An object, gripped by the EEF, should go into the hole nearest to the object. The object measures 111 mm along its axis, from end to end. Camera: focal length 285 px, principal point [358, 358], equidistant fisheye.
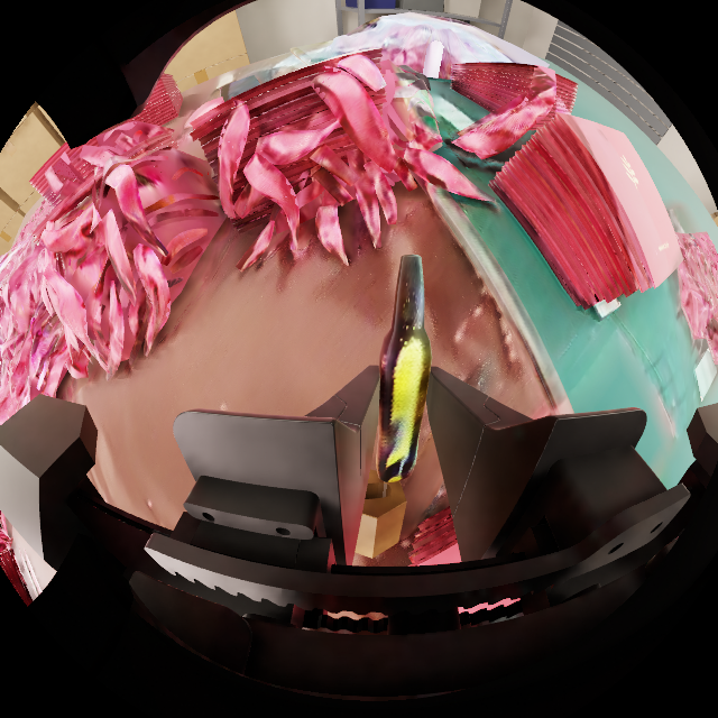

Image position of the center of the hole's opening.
[371, 490]
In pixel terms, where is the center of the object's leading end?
[393, 478]
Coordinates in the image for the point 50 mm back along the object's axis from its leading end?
[401, 409]
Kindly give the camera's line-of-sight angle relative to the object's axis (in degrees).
33.9°
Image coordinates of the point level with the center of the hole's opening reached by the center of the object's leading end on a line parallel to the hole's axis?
[393, 483]
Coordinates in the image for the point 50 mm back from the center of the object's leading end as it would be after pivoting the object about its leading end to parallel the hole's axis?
[404, 394]
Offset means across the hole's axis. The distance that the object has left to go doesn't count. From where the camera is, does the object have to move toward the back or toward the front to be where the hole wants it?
front
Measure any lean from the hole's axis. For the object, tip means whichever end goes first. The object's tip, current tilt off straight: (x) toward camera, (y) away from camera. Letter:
y
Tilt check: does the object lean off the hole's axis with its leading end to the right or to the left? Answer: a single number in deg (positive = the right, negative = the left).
0.9
